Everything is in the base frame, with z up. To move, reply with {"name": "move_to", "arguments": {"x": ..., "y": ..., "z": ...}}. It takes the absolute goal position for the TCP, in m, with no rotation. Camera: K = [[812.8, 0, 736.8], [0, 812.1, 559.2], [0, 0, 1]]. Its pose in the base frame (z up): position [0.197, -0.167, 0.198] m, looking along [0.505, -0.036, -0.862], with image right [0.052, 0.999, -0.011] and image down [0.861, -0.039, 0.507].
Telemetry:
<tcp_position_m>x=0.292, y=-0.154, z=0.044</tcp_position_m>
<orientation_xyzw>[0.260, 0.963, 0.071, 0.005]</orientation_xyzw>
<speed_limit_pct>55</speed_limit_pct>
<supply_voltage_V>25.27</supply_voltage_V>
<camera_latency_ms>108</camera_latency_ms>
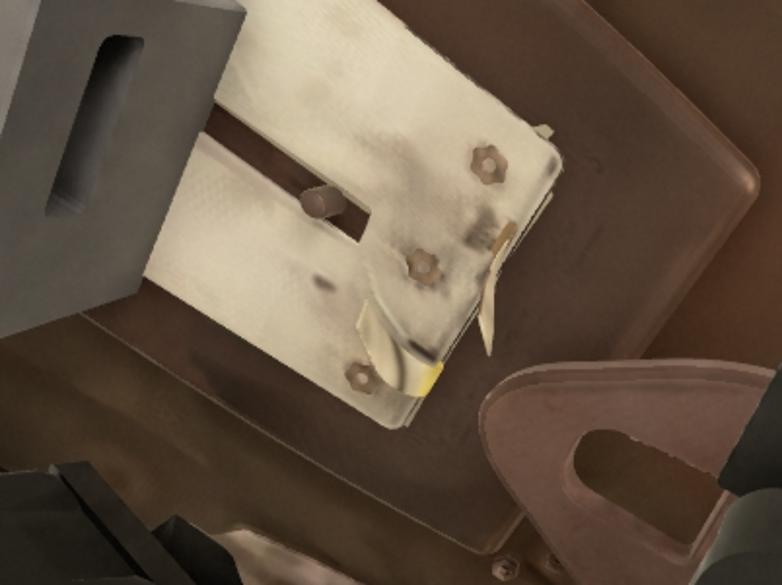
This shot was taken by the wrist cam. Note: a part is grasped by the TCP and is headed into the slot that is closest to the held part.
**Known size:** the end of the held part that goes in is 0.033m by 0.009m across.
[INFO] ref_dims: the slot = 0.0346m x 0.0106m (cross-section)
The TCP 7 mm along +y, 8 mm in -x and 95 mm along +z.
{"name": "move_to", "arguments": {"x": 0.284, "y": -0.147, "z": 0.139}}
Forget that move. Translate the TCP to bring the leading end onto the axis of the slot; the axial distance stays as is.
{"name": "move_to", "arguments": {"x": 0.290, "y": -0.153, "z": 0.048}}
